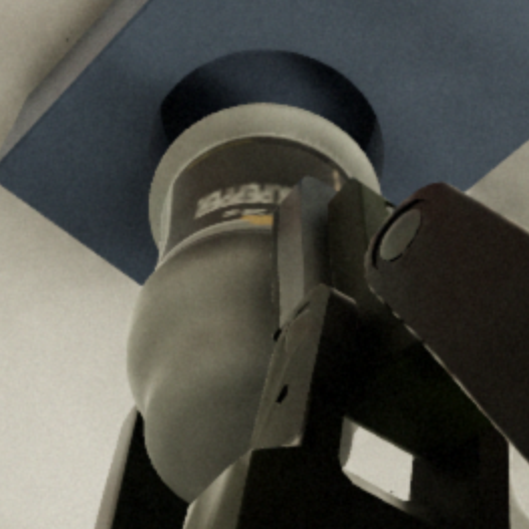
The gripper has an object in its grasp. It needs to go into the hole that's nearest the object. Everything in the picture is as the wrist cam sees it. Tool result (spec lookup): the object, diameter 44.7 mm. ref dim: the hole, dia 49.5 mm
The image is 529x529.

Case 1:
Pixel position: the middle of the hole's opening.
x=266, y=159
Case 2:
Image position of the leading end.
x=265, y=209
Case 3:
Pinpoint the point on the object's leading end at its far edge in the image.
x=261, y=307
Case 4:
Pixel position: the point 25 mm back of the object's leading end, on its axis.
x=261, y=276
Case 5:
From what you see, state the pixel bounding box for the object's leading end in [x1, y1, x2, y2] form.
[150, 102, 381, 307]
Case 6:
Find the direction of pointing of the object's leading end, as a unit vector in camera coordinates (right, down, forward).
[0.01, -0.45, 0.89]
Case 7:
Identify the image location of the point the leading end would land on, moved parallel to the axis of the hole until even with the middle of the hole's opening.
x=268, y=159
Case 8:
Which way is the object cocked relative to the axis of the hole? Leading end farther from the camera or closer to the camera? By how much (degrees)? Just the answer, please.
5° farther
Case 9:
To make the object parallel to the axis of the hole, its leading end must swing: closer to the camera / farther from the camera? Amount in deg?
5° closer
